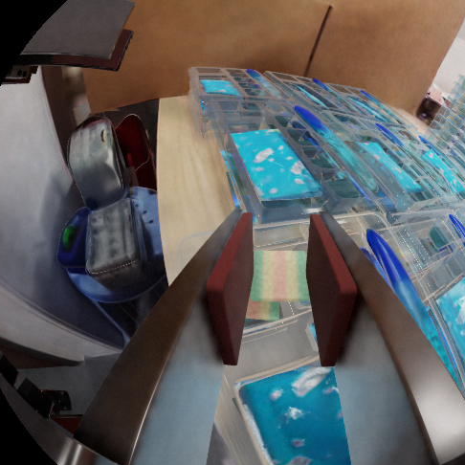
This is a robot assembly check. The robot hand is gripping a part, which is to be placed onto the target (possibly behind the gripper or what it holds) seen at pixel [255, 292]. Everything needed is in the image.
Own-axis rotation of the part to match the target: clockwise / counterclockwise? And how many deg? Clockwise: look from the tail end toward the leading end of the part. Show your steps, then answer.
Across its leading end, its midline runs from [252, 276] to [307, 276]
Matched to the target, that would run from [252, 275] to [307, 277]
So it's rolled about 1° counterclockwise
Final answer: clockwise, 1°
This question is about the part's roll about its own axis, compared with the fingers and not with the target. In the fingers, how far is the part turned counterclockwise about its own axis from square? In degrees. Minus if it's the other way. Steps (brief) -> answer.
Across its leading end, its midline runs from [252, 276] to [307, 276]
Square in the fingers, that would run from [252, 275] to [307, 277]
So it's rolled about 1° counterclockwise
Final answer: 1
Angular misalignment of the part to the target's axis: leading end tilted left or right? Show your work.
Leading end at [279, 276]
10 mm back along its center line: [280, 260]
If it were straight, that would be at [286, 263]
The difference has a component of 6.7 px left
At about 2.96 px/mm, that's 6.7 / 2.96 = 2.3 mm
Its tail end leans asin(2.3 / 10) = 13° that way, so its leading end points right
Final answer: right
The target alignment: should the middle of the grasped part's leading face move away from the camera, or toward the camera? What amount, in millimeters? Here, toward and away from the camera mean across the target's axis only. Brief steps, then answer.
Leading end at [279, 276], target at [255, 292]
Gap along the axis ≈ 10.6 mm
Pushed straight on, it lands at [274, 287]
Its miss has a component of 11.5 px away from the camera
Scale that way ≈ 2.2 px/mm
Offset = 11.5 / 2.2 = 5.2 mm
Final answer: toward, 5.2 mm
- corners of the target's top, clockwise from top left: [232, 265], [281, 271], [279, 320], [226, 314]
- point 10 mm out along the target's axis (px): [258, 281]
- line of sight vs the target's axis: 23°
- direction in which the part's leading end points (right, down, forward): [-0.04, 0.69, 0.73]
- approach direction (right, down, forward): [-0.24, 0.58, 0.78]
